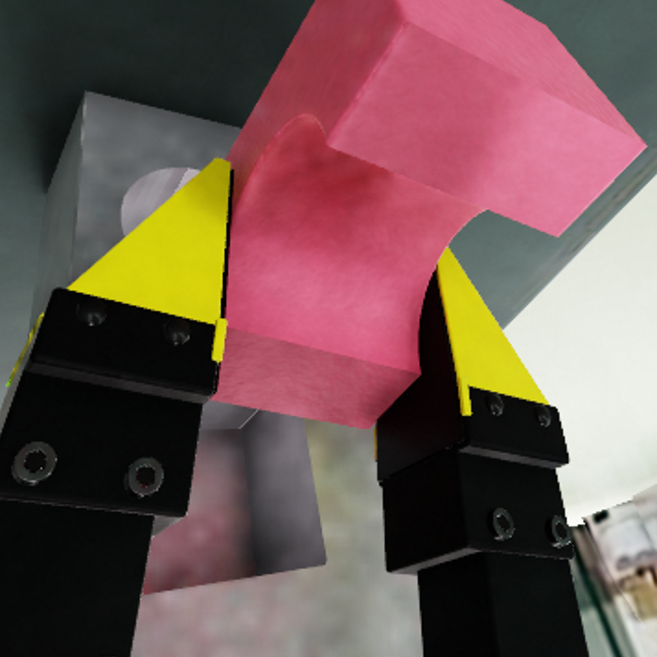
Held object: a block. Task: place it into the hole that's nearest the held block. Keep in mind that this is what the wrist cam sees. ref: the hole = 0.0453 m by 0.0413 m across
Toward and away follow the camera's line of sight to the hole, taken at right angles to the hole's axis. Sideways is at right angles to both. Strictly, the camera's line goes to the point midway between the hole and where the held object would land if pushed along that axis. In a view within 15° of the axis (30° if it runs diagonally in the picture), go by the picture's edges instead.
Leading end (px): (271, 326)
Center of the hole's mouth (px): (215, 465)
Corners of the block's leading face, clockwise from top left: (181, 233), (347, 282), (370, 430), (161, 390)
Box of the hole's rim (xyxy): [97, 369, 327, 602]
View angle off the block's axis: 45°
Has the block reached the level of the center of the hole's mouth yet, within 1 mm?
No
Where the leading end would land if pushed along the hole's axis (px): (225, 380)
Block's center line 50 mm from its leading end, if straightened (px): (402, 175)
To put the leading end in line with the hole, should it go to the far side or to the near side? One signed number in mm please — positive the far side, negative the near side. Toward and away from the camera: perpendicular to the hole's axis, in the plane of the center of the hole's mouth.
-15
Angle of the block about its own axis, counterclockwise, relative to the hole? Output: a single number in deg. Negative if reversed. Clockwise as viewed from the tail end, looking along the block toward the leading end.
-10
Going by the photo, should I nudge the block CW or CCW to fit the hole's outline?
Nudge it 10° CCW.
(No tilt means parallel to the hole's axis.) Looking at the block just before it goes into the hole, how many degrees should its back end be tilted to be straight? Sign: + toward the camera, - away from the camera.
+6°
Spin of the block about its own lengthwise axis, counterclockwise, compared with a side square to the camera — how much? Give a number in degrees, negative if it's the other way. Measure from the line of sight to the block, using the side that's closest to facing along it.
+30
